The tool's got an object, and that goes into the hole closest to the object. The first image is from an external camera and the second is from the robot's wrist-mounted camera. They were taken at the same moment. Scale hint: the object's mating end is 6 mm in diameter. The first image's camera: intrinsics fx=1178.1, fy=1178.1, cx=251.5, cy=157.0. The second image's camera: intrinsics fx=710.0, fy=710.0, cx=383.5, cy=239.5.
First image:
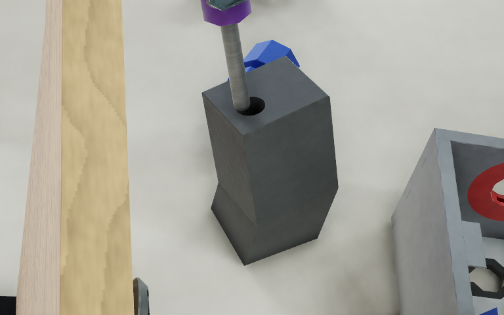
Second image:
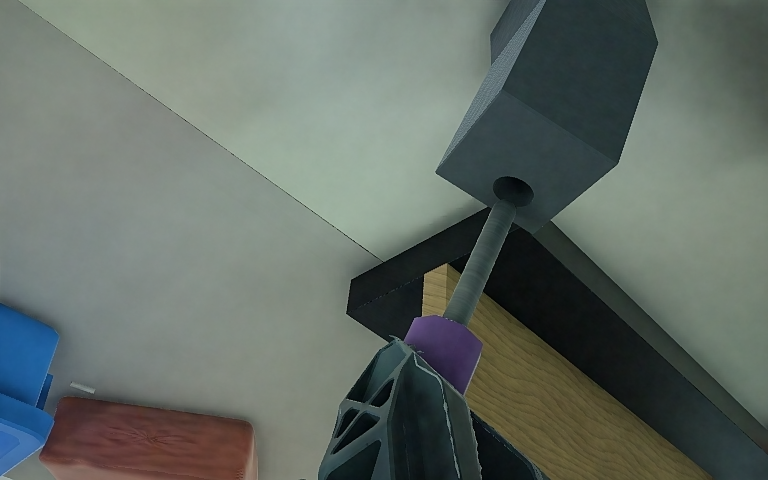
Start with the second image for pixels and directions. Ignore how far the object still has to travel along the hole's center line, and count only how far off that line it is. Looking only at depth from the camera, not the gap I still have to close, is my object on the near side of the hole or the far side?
It's on the far side.
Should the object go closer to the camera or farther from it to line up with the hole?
Closer
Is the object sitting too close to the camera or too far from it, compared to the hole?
Too far
